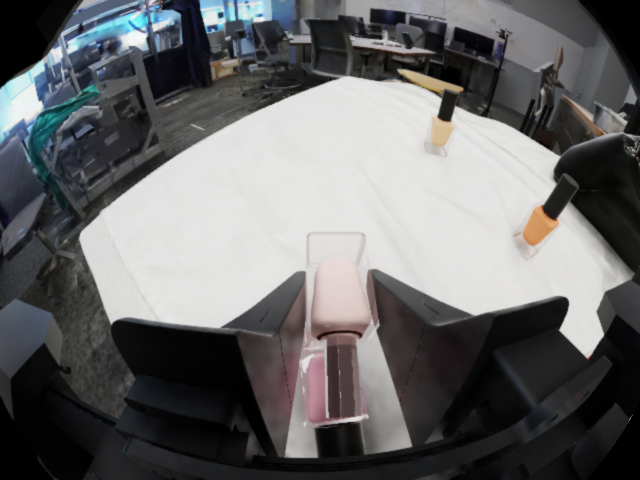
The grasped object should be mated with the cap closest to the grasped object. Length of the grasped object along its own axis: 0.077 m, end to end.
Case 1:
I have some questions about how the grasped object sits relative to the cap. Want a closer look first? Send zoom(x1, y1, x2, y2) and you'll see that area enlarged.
zoom(270, 280, 430, 440)
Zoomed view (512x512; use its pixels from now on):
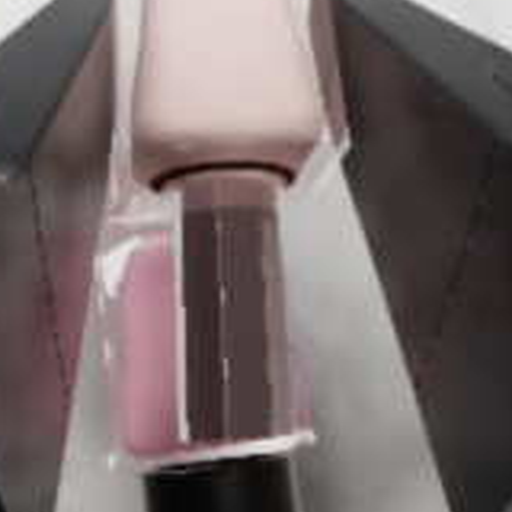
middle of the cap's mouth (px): [215, 462]
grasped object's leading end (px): [235, 439]
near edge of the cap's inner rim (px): [215, 467]
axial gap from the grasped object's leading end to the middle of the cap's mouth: 3 mm
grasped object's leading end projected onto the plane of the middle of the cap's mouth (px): [238, 459]

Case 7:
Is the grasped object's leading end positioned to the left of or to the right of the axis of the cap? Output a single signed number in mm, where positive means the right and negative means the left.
3

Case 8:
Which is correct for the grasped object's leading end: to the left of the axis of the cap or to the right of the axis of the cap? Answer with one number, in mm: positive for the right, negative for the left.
3

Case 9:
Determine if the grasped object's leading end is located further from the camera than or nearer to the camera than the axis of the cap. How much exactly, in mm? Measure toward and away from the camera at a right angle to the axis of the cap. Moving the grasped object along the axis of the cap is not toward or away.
Can't tell exactly from this view: probably between 3 mm nearer and 21 mm further. I'd look again from closer, or from another side.

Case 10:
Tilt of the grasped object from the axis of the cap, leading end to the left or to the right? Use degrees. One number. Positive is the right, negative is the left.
-5
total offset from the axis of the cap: 3 mm
